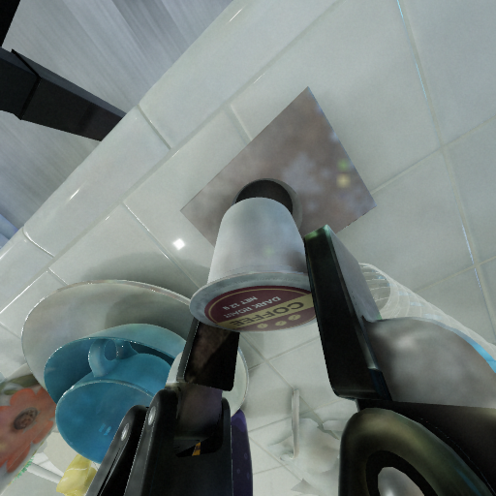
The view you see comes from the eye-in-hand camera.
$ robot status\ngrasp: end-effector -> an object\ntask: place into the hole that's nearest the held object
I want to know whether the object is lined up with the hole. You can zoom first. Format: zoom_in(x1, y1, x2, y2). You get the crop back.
zoom_in(200, 130, 450, 380)
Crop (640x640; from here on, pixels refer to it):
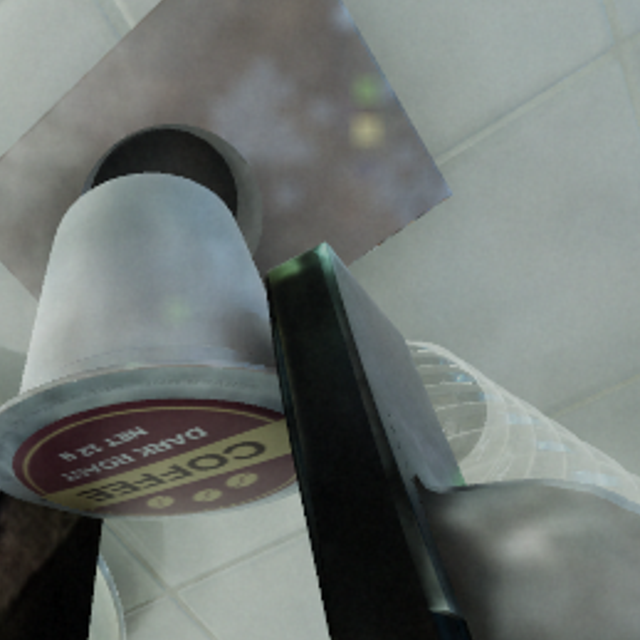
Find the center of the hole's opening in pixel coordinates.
[169, 224]
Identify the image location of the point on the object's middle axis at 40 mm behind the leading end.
[160, 431]
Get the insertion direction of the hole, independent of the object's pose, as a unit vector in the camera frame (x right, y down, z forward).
[0.03, -0.34, 0.94]
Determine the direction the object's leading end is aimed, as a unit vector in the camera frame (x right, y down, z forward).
[-0.02, -0.75, 0.66]
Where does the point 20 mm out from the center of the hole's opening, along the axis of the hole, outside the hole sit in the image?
[176, 243]
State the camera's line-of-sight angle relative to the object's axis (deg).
42 degrees
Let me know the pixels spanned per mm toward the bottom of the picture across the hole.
4.5
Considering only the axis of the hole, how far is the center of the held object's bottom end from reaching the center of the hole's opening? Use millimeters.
Hard to tell from nearly end-on: about 1 to 12 mm. A side view would settle it.
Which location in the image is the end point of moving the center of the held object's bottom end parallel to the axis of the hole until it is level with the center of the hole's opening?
[145, 240]
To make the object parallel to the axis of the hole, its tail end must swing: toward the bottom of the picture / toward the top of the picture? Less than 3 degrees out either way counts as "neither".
Up
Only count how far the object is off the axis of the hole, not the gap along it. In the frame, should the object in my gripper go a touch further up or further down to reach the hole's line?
up
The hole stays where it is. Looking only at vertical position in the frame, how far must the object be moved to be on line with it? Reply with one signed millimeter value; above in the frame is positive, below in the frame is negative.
+4 mm
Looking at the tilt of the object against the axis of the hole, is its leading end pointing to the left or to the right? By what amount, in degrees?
Left, 3 degrees
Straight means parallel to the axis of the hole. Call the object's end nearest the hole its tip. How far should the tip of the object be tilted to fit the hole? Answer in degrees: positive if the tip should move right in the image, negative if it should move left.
+3°
